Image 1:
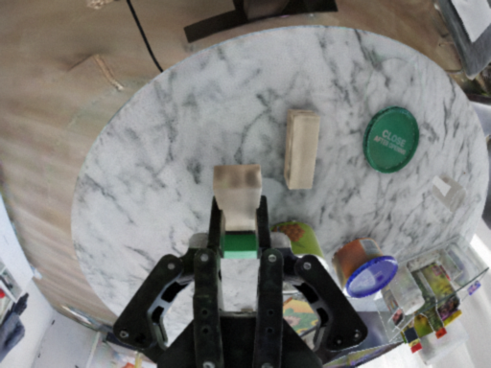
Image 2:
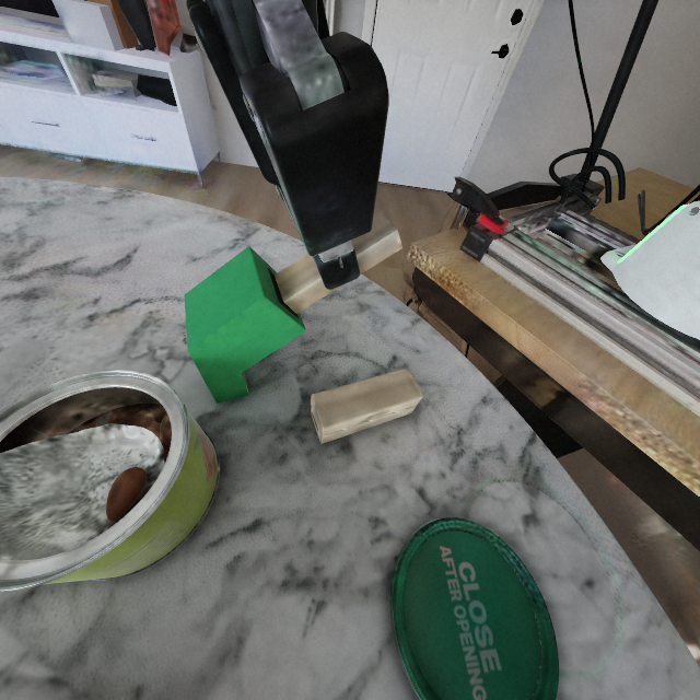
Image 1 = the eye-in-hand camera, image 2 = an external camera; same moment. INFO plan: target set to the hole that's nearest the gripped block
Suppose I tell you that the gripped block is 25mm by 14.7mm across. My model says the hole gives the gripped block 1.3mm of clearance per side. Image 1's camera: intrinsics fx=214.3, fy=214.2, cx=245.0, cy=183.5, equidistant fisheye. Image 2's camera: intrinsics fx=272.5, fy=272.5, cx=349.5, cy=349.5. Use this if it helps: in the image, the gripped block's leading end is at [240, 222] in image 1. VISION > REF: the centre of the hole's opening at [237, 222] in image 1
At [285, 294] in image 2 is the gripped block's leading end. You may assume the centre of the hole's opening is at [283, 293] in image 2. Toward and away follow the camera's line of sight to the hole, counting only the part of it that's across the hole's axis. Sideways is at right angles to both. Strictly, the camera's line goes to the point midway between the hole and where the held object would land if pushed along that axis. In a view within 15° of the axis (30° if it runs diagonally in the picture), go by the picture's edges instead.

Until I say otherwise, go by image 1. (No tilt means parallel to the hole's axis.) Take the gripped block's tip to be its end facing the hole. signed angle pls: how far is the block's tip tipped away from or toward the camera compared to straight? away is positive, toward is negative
-3°

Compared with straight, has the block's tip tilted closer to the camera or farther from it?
Closer to the camera.

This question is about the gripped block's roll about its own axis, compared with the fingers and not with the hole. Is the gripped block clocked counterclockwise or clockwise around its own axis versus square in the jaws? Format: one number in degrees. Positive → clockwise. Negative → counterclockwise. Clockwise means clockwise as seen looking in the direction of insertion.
-1

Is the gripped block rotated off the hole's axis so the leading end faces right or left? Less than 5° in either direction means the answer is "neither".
neither

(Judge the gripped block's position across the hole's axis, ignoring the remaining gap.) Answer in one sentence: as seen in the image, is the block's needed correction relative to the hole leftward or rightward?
Its needed correction is leftward.

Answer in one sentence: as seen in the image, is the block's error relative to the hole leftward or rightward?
Its error is rightward.
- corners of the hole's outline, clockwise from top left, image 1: [221, 213], [253, 212], [254, 232], [221, 232]
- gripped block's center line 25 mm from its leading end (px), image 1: [239, 211]
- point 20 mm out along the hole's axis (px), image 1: [236, 215]
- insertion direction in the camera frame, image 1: [0.00, 0.44, 0.90]
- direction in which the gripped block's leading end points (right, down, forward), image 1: [0.00, 0.48, 0.88]
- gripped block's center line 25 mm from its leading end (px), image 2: [318, 273]
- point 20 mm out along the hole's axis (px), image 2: [308, 275]
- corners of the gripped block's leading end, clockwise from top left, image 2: [273, 274], [286, 288], [296, 314], [283, 302]
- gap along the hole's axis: 0.9 mm
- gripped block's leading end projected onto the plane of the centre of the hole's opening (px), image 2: [283, 295]
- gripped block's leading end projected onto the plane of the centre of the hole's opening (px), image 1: [240, 222]
